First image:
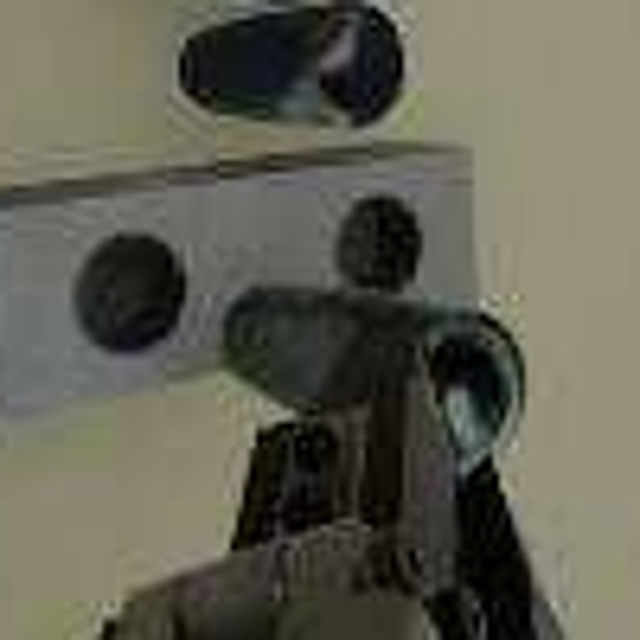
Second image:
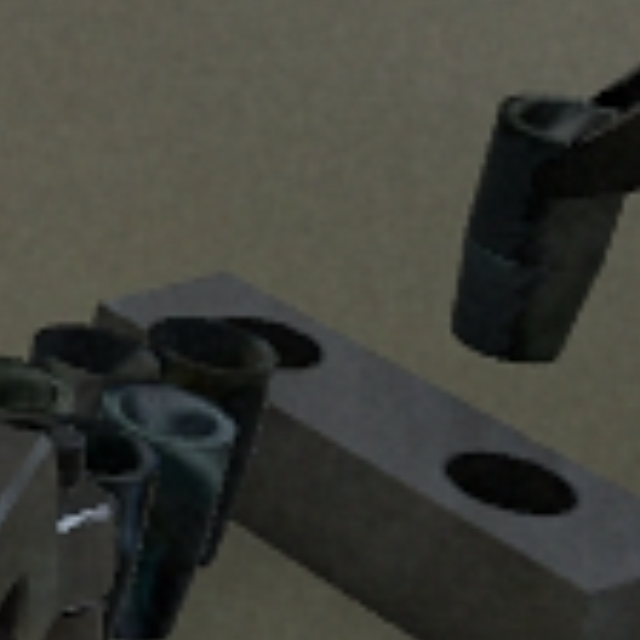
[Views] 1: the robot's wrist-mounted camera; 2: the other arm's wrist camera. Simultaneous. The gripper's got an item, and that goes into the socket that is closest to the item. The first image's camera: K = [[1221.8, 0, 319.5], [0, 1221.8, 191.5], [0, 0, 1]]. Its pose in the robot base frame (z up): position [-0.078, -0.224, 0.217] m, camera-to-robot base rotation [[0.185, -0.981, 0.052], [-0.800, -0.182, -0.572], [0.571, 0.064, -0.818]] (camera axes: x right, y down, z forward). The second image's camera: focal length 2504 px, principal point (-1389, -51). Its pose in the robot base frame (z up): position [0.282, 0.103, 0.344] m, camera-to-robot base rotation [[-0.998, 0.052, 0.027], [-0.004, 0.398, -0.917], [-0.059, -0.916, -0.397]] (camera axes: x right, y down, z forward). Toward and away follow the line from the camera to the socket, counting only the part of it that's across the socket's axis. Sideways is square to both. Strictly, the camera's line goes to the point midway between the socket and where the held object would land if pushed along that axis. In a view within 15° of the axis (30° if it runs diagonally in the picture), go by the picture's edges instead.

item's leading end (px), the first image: (267, 335)
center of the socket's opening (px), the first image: (132, 294)
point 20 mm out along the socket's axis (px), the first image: (184, 309)
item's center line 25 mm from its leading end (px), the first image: (350, 361)
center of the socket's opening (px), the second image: (510, 483)
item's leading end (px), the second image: (505, 339)
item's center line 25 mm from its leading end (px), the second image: (536, 236)
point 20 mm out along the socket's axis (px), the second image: (534, 402)
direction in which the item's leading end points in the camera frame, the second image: [0.06, 0.91, 0.41]
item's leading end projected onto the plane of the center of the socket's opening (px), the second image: (474, 444)
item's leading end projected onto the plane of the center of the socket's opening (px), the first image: (194, 313)
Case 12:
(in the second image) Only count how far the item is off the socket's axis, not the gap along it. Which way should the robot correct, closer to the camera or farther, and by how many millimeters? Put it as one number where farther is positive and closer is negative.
-11.7 mm
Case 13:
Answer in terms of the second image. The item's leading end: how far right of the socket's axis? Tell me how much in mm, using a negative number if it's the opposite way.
-7.4
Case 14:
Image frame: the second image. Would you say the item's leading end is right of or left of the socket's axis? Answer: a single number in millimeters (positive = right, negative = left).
-7.4
